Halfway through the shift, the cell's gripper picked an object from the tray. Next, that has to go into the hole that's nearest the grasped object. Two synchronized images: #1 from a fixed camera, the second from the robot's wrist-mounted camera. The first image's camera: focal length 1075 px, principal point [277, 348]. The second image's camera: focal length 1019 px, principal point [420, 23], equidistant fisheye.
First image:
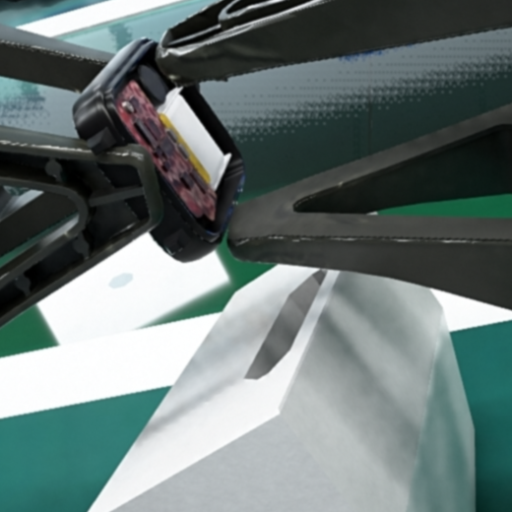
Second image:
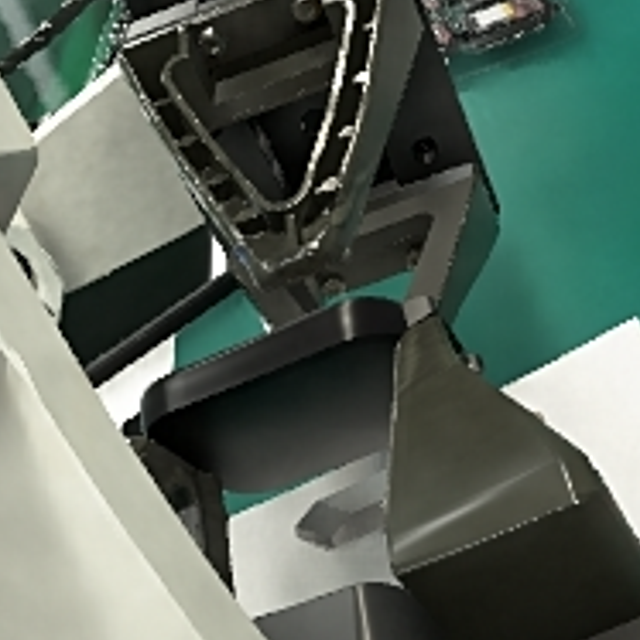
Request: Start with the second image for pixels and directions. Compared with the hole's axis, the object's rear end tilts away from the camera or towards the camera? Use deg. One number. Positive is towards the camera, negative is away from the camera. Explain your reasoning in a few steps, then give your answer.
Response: Leading end at [354, 444]
30 mm back along its center line: [272, 379]
If it were straight, that would be at [251, 399]
The difference has a component of 9.2 px towards the camera
At about 5.03 px/mm, that's 9.2 / 5.03 = 1.8 mm
Its rear end leans asin(1.8 / 30) = 3° that way, so its leading end points away from the camera
Answer: 3
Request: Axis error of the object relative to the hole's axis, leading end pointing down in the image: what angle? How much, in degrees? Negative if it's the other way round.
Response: 8
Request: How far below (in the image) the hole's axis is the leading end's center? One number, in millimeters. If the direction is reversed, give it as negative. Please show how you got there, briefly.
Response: Leading end at [354, 444], hole at [415, 484]
Gap along the axis ≈ 25.4 mm
Pushed straight in, it lands at [422, 472]
Its miss has a component of 12.9 px up in the image
Scale that way ≈ 4.99 px/mm
Offset = 12.9 / 4.99 = 2.6 mm
Answer: -2.6
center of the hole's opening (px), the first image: [289, 320]
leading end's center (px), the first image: [220, 221]
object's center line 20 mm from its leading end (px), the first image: [161, 141]
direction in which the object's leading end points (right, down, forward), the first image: [0.56, 0.74, 0.37]
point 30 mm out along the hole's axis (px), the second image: [332, 451]
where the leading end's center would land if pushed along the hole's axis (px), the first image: [293, 320]
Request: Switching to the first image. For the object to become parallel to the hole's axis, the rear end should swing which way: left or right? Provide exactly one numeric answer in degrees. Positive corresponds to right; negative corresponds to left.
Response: 0
